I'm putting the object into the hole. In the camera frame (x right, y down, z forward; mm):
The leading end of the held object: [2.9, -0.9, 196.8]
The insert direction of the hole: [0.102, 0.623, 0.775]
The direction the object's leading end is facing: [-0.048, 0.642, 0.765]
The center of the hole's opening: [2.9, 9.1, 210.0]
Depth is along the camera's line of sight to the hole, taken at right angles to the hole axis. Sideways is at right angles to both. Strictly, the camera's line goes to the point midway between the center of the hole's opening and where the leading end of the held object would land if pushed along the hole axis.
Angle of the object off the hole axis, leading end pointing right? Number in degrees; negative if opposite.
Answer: -9
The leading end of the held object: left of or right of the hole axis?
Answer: right
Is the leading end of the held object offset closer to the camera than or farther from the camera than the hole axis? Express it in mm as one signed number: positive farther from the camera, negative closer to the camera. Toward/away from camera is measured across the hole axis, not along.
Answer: -1
